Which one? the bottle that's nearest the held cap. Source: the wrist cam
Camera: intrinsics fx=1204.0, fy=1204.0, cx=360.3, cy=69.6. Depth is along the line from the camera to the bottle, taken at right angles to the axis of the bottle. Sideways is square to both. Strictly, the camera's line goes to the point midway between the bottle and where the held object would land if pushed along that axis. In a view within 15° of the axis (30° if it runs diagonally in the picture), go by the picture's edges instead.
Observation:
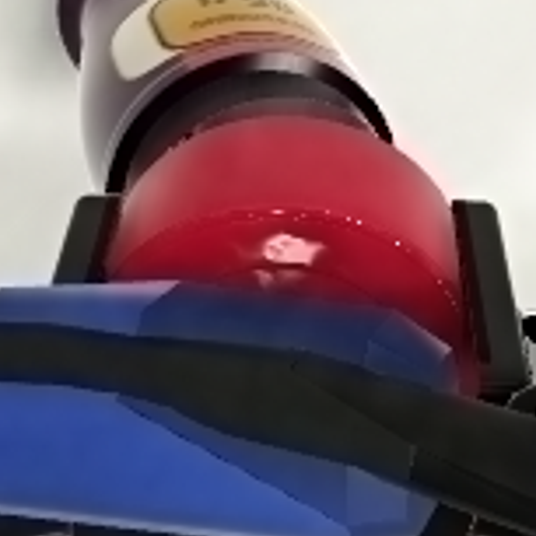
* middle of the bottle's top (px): (272, 225)
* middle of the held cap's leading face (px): (288, 259)
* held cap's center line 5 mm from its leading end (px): (287, 282)
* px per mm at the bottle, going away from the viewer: 5.7
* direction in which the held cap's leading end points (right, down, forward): [-0.01, -0.51, 0.86]
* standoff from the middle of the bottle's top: 10 mm
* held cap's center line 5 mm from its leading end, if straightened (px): (297, 277)
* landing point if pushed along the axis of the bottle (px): (272, 226)
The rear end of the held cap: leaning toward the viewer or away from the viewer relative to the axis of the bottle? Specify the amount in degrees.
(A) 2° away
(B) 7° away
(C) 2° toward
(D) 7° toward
A
